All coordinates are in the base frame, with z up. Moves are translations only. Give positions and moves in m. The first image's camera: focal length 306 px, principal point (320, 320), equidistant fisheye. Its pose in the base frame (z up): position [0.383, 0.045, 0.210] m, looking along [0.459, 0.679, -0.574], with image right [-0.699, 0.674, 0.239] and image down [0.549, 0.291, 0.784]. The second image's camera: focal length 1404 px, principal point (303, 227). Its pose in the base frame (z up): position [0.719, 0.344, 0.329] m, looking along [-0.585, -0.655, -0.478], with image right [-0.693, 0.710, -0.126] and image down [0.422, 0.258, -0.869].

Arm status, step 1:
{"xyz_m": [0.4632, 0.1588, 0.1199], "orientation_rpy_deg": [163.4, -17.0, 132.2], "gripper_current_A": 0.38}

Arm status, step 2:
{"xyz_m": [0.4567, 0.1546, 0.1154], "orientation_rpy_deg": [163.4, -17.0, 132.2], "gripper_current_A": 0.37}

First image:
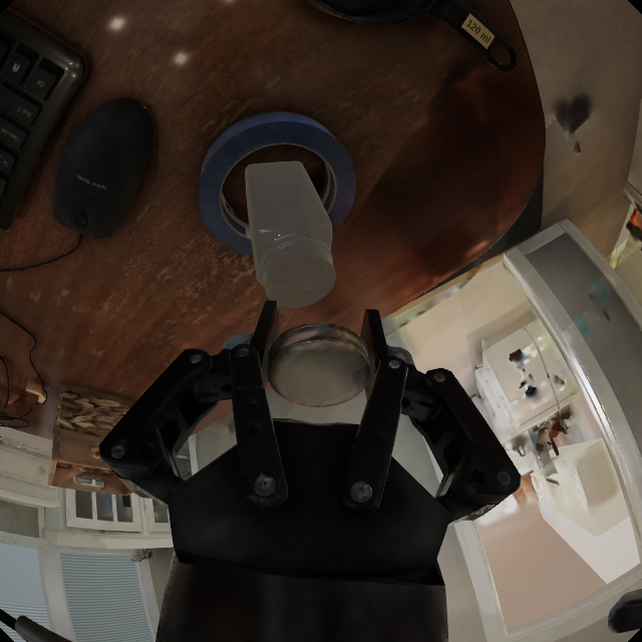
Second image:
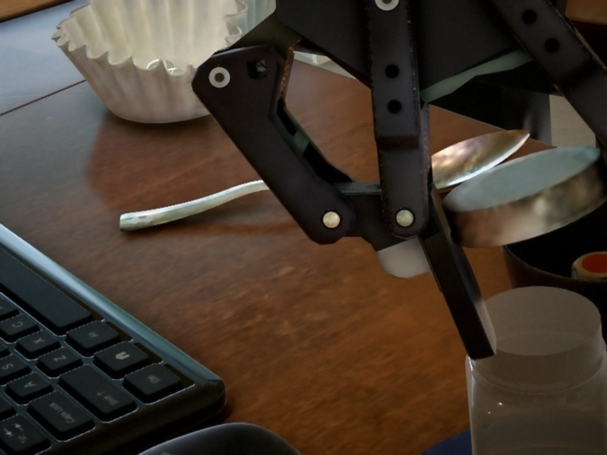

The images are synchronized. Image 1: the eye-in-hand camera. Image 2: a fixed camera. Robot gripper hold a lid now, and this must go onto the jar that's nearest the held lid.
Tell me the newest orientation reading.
[163.4, -17.0, 132.2]
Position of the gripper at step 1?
[0.4632, 0.1588, 0.1199]
